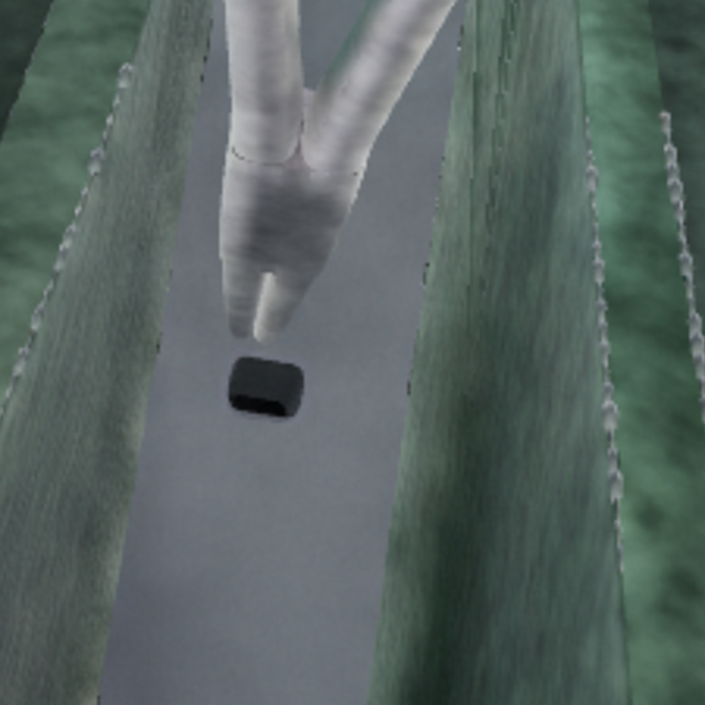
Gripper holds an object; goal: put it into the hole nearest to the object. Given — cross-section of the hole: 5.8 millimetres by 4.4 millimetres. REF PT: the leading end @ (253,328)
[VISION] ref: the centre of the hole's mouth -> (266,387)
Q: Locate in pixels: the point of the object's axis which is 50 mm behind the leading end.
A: (328,38)
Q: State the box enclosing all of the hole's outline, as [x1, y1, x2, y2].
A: [227, 356, 303, 418]
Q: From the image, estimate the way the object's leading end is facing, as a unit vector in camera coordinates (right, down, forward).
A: [-0.12, 0.28, 0.95]
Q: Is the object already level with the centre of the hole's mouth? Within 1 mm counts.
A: No
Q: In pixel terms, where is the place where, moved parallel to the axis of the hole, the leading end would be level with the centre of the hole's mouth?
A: (219,423)
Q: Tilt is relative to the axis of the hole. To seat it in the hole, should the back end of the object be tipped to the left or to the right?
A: right
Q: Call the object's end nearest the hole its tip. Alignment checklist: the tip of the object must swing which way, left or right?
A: left
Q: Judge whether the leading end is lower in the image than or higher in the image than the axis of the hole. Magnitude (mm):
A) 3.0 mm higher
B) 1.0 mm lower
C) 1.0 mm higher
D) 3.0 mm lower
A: D
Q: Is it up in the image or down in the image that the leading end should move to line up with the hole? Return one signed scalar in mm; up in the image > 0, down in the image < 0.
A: +3.0
